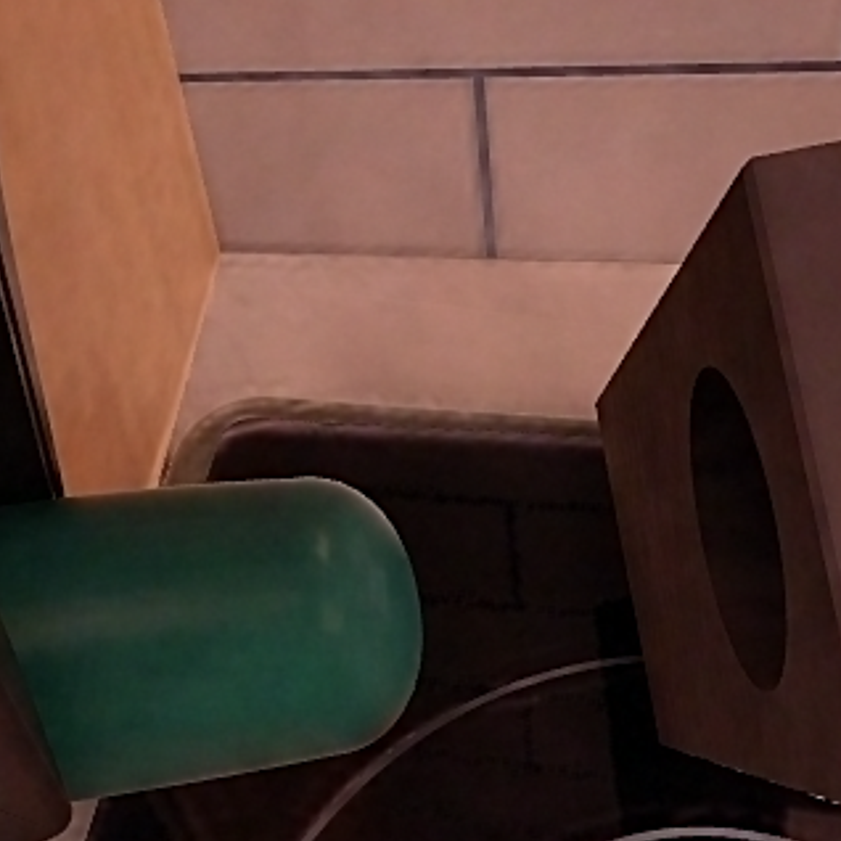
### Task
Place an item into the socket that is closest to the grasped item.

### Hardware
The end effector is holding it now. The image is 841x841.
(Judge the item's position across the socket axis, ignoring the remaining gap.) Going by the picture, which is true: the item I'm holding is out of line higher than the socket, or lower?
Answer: lower
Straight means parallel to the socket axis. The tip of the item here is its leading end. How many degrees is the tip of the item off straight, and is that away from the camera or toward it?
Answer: 3°, toward the camera
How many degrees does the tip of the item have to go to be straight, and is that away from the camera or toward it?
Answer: 3°, away from the camera
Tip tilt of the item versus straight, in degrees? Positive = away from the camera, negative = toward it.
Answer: -3°
